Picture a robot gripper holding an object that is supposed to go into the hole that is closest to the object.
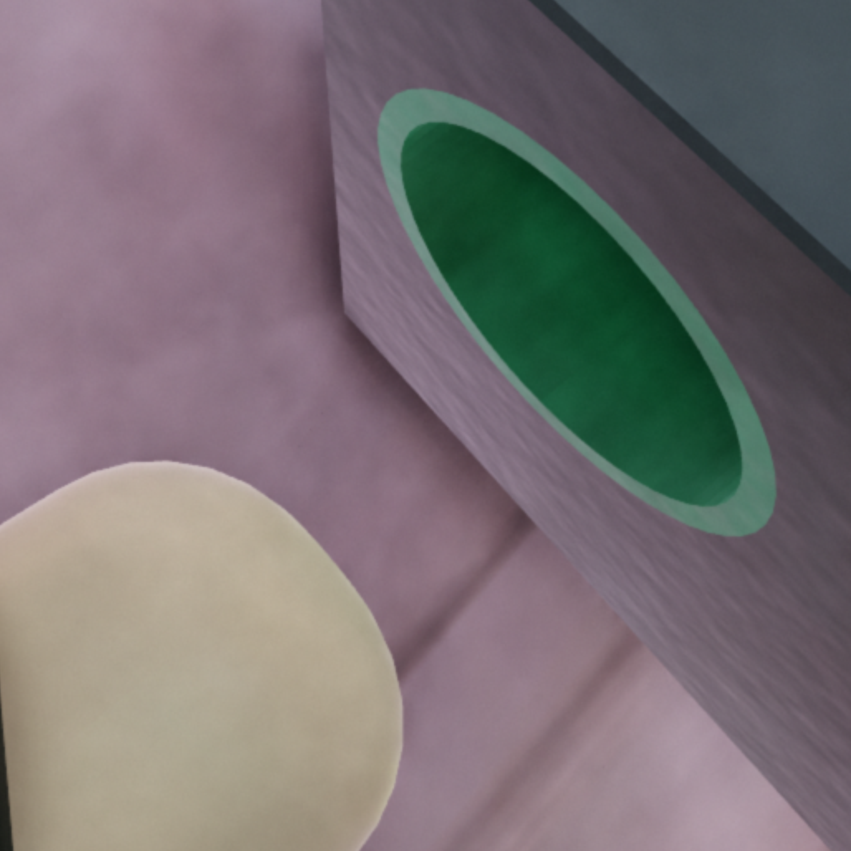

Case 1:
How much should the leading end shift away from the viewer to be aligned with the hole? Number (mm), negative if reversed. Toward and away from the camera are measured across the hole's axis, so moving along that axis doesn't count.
-1.7

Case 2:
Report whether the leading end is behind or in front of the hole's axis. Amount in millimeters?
1.7 mm behind

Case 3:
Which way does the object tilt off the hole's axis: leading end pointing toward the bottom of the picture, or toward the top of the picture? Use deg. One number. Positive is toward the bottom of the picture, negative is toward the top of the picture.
-1.1

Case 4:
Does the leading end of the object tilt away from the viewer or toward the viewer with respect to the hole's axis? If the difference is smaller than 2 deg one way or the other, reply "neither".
neither

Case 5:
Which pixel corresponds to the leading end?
[327, 562]

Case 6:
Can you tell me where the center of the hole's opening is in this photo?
[556, 319]

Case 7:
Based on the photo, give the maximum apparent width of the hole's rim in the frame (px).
487

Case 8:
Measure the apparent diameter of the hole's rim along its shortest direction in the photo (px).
164

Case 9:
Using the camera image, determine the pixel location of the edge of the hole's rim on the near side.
[628, 254]

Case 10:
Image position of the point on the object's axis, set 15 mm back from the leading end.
[161, 702]

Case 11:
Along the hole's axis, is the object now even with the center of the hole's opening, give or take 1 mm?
No

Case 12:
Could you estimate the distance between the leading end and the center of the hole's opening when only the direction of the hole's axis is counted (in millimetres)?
23.5

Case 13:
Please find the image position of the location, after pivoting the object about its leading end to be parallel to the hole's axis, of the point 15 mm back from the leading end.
[159, 699]

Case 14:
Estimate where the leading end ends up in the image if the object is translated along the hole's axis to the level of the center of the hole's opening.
[579, 358]
